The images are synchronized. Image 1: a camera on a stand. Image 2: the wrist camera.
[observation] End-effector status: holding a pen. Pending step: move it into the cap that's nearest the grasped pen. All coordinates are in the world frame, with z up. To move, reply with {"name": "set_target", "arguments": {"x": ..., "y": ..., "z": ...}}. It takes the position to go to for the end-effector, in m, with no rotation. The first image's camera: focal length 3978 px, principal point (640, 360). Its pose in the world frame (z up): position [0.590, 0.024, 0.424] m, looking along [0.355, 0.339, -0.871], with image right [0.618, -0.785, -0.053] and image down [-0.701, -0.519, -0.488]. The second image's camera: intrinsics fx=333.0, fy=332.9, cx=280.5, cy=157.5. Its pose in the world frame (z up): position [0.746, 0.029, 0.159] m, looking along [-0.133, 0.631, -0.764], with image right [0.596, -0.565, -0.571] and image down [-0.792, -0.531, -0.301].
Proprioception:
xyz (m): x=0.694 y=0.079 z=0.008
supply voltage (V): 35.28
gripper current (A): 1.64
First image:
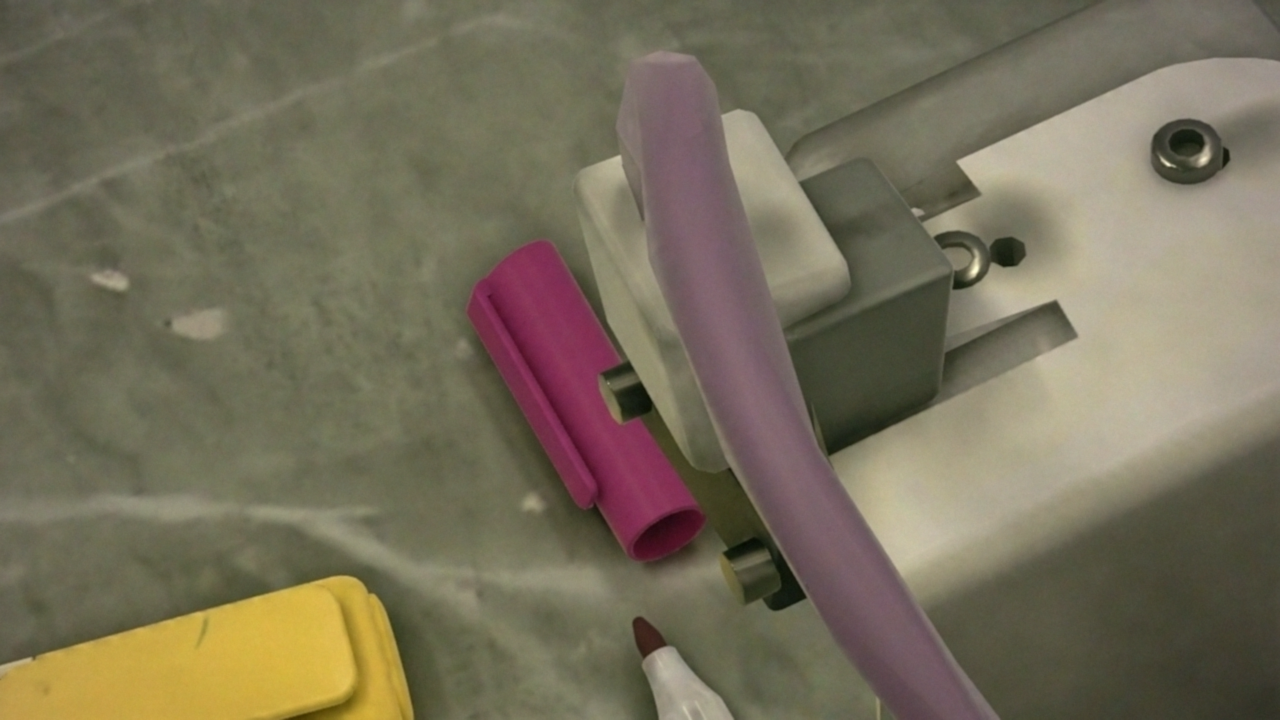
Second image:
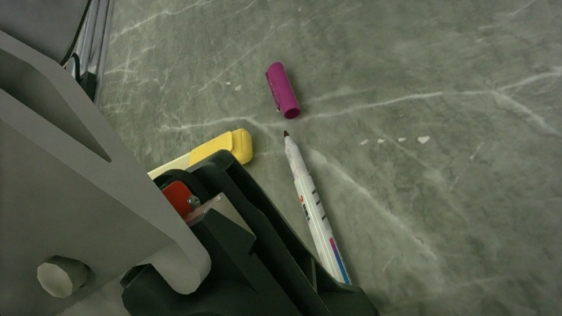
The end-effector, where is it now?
x=0.694 y=0.079 z=0.008
